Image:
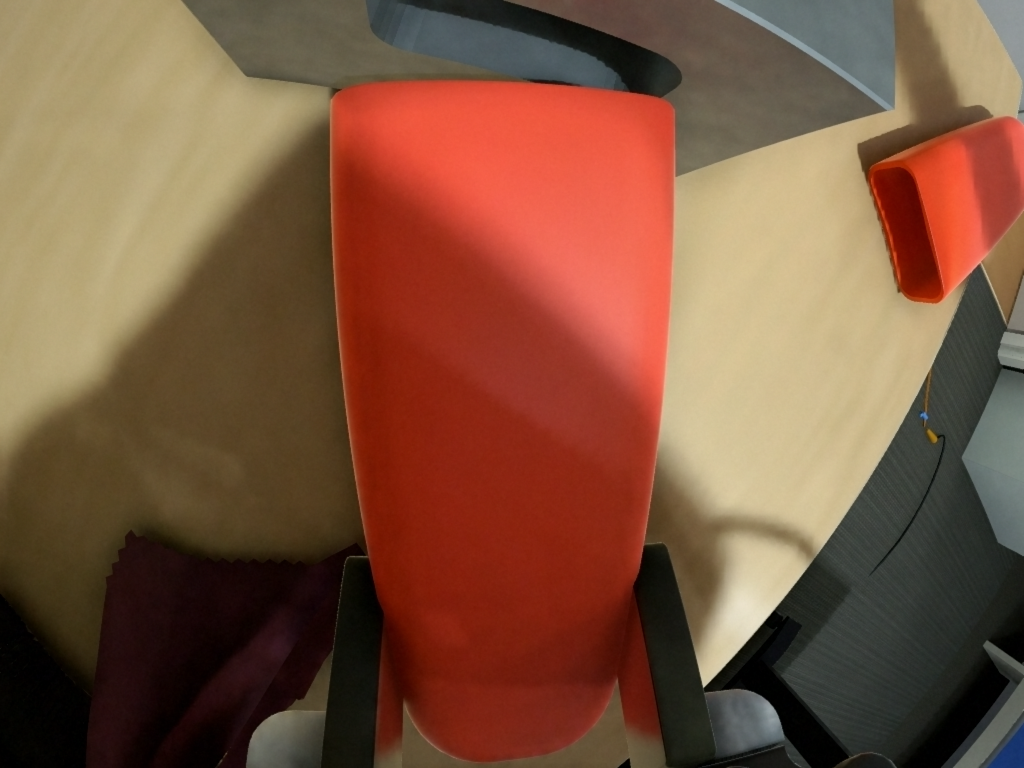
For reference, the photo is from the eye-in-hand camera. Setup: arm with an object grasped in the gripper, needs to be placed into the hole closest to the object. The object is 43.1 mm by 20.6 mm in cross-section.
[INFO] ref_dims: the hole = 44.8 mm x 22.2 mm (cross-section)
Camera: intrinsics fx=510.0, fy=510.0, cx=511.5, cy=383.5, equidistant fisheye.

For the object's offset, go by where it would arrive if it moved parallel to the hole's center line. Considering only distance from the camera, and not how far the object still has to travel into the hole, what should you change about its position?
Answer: Move it farther from the camera
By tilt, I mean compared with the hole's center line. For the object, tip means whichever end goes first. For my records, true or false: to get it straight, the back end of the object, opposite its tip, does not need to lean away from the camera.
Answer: True
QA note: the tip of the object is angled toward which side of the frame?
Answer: Left
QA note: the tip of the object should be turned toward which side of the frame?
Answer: Right
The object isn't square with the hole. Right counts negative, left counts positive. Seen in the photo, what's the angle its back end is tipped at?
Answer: -14.3°
